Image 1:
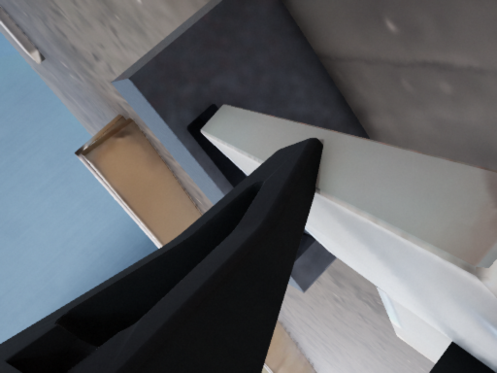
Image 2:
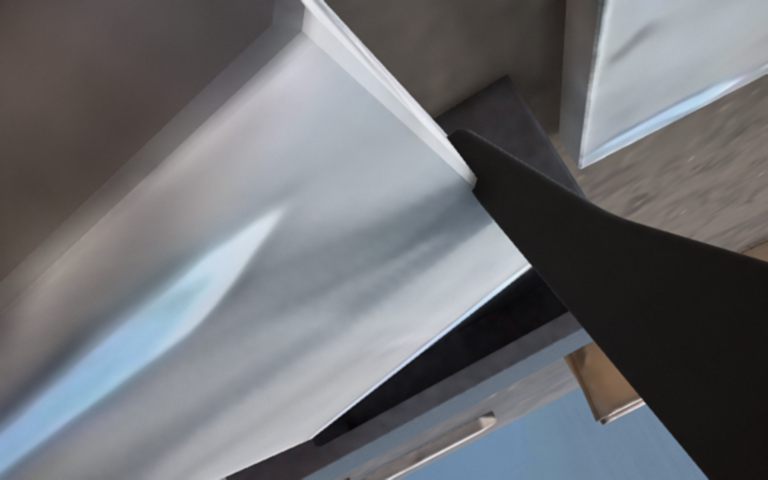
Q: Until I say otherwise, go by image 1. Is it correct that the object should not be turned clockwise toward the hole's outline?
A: No
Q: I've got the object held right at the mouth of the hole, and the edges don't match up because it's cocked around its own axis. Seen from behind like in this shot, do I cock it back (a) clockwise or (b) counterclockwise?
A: a
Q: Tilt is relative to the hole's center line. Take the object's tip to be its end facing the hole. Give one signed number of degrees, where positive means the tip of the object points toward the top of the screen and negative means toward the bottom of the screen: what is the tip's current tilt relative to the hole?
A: 6
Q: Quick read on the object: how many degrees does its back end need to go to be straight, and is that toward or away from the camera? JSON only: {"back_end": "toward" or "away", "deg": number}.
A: {"back_end": "away", "deg": 7}
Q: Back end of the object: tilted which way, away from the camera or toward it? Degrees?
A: Toward the camera, 7°
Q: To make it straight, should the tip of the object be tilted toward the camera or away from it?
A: The tip should be tilted 7° toward the camera.
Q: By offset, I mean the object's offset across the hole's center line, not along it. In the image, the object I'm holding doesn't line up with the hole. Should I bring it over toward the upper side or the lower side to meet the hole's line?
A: lower
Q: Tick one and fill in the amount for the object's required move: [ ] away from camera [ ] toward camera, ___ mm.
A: Toward camera, 3.5 mm
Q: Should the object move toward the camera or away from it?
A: toward
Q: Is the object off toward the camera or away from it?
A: away
